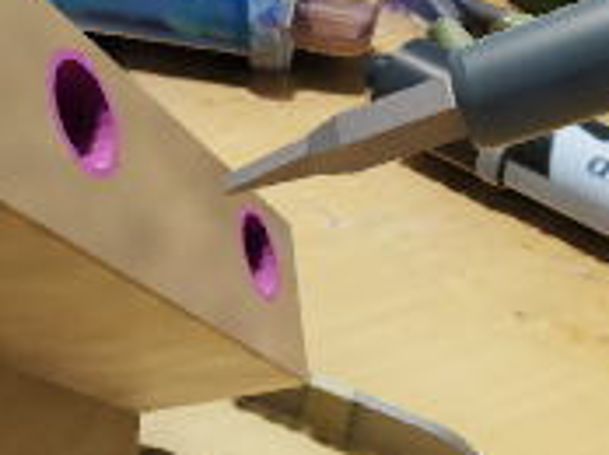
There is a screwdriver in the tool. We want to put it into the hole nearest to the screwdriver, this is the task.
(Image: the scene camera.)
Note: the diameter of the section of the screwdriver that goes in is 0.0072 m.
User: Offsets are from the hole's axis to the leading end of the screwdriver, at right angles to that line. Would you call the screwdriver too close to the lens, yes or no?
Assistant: Yes
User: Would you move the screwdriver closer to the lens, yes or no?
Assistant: No
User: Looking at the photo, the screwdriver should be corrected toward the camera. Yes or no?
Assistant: No
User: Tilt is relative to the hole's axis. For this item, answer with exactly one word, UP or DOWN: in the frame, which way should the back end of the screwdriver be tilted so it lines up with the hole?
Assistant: DOWN
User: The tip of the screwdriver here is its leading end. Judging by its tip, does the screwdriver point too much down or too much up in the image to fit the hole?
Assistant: down
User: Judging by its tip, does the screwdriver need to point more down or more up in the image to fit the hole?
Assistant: up
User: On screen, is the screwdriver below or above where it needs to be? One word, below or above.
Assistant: below
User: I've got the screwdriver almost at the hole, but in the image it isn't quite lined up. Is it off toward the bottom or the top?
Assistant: bottom
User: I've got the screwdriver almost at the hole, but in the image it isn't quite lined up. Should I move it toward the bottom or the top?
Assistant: top
